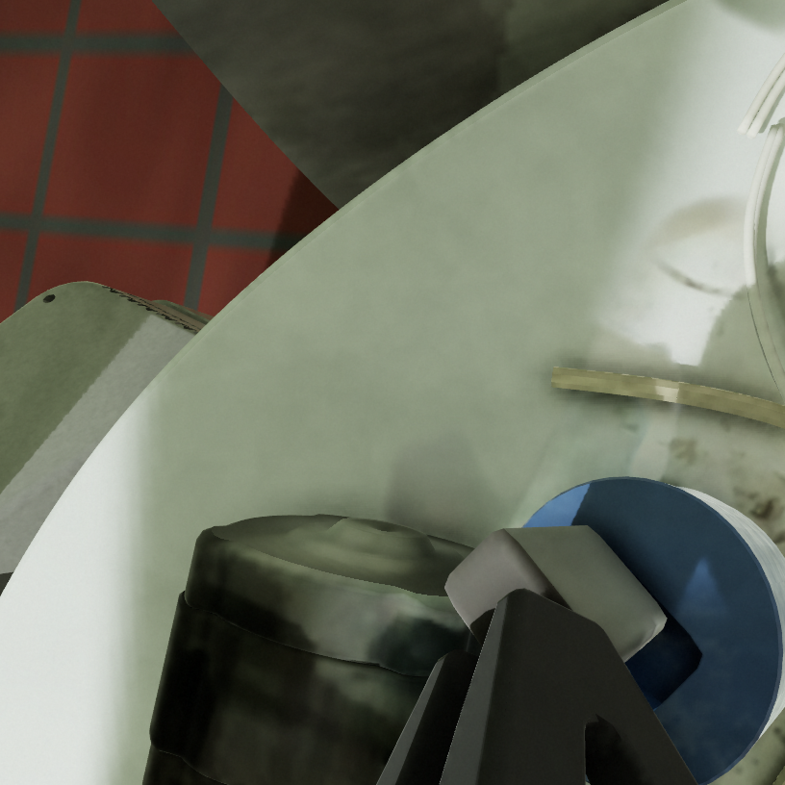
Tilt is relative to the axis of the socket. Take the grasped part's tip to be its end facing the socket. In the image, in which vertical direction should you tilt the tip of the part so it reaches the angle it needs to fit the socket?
Down
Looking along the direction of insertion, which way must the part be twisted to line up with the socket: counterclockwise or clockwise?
counterclockwise
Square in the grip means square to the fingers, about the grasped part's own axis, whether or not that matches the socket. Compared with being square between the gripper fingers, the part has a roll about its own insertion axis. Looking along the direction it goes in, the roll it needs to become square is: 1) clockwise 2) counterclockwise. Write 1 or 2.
1
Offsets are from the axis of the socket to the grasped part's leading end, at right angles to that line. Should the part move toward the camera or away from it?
toward
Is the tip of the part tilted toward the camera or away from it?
away
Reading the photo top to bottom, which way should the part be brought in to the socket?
Toward the bottom
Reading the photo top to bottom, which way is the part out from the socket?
Toward the top
